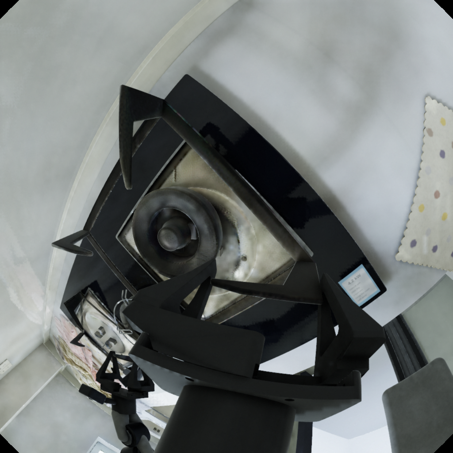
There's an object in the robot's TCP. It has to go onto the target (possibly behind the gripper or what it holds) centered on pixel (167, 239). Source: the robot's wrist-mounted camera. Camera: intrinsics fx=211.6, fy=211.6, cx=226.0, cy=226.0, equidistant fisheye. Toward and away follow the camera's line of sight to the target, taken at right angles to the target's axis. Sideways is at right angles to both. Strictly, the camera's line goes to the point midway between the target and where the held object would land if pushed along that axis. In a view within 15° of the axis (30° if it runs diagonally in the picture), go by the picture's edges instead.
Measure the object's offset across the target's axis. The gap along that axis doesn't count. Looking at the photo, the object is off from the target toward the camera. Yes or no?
Yes
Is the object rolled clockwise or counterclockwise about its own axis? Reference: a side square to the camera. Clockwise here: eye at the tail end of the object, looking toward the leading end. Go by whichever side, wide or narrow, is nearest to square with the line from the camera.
counterclockwise
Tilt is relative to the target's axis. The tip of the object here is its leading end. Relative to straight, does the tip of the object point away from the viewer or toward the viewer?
toward
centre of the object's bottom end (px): (167, 245)
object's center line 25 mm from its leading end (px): (154, 254)
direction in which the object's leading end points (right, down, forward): [0.28, -0.30, 0.91]
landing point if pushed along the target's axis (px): (177, 237)
